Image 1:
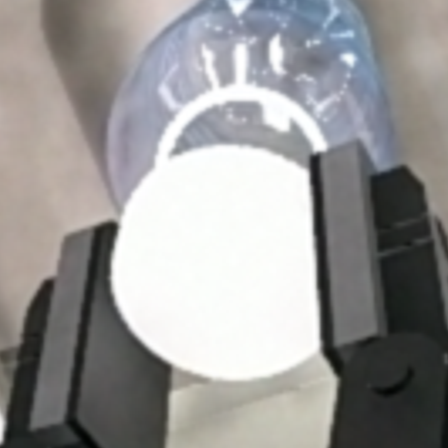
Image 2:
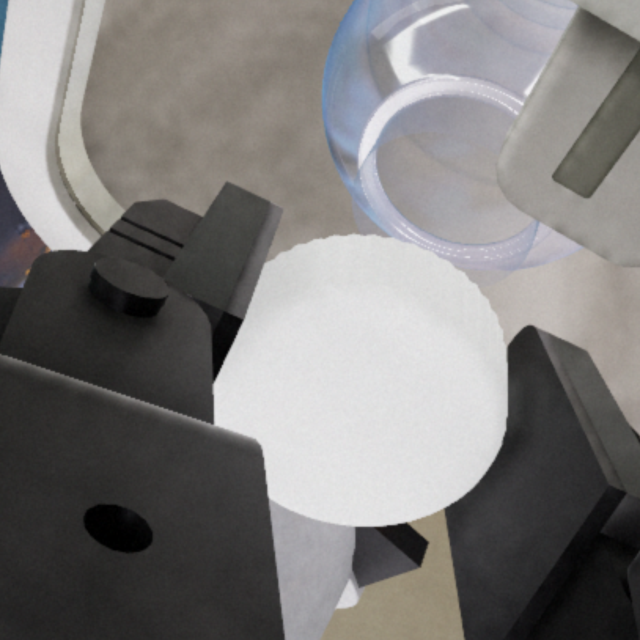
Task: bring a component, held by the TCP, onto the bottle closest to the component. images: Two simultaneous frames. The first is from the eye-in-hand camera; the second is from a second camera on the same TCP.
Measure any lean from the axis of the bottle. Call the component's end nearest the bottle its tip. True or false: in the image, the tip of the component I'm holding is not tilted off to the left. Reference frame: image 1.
True
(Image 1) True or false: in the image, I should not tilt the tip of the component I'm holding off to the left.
False
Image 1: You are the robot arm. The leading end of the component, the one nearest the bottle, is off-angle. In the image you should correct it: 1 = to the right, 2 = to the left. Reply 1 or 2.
2
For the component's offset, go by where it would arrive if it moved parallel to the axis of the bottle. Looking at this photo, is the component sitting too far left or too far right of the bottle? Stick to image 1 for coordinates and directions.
It's sitting too far right.
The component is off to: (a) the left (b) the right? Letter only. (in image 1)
b
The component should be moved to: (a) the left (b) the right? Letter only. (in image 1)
a
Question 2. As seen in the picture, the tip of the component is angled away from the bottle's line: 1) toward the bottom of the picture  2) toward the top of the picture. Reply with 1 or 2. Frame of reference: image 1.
2
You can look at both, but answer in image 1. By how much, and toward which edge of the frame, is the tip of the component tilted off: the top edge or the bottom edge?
16° toward the top edge
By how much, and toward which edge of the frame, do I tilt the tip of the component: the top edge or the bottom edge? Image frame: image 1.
16° toward the bottom edge
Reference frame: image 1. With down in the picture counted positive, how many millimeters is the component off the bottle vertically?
1 mm
